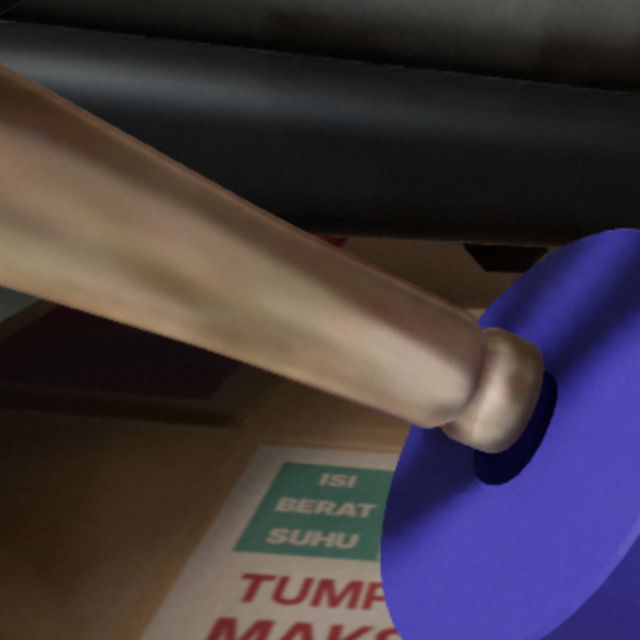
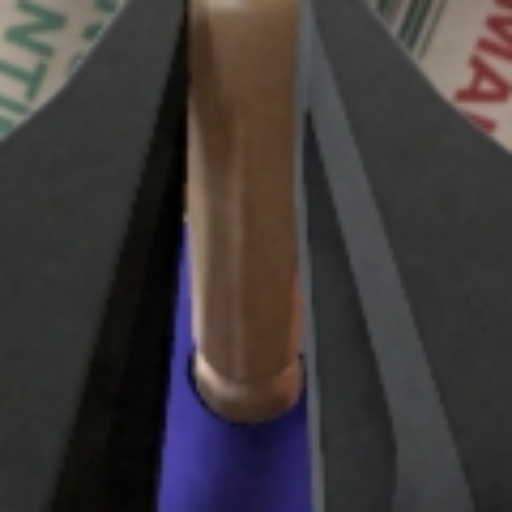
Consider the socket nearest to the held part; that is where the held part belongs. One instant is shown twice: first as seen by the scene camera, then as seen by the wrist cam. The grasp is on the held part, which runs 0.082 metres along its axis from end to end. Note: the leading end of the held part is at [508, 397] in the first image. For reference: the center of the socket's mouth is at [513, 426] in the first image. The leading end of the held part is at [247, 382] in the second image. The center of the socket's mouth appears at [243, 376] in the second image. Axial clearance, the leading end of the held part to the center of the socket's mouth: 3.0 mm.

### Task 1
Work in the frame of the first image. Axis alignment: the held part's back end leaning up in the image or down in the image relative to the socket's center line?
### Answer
down
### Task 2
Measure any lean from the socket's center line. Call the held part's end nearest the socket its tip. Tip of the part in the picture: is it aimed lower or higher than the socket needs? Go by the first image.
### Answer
higher
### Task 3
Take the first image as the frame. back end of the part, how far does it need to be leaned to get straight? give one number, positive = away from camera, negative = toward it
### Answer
+4.8°
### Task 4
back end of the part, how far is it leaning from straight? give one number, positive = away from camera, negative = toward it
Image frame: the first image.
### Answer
-4.8°
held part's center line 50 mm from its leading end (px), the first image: [38, 196]
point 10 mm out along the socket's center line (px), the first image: [451, 390]
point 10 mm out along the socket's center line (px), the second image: [251, 338]
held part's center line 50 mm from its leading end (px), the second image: [245, 112]
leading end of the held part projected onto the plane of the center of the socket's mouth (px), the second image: [245, 393]
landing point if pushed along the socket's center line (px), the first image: [526, 408]
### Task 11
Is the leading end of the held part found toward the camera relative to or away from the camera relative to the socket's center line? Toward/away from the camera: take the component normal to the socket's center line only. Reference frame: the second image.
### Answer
toward
